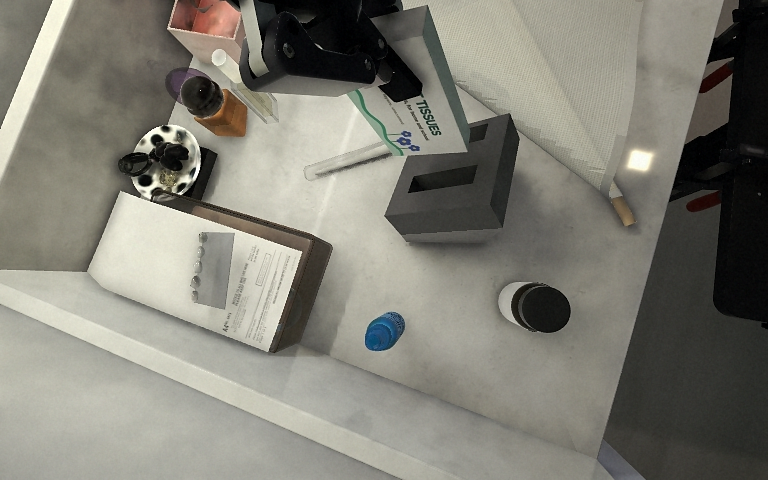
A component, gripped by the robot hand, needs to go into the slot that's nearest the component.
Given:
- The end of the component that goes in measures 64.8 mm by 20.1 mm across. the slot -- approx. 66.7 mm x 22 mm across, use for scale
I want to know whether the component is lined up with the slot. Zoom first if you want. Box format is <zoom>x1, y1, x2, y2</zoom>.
<zoom>360, 50, 550, 240</zoom>
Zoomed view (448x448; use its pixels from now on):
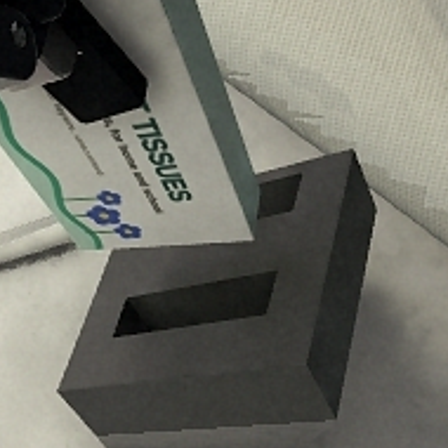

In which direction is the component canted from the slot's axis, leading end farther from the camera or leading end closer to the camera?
farther

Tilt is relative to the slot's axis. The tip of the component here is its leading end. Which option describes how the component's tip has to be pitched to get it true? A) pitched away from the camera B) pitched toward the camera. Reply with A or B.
B
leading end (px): (167, 221)
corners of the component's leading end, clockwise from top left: (88, 203), (260, 189), (254, 241), (80, 251)
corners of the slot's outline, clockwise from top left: (126, 297), (277, 269), (266, 314), (111, 338)
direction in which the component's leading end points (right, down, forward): [0.40, 0.28, 0.87]
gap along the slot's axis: 36.9 mm
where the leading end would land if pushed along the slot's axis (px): (209, 291)
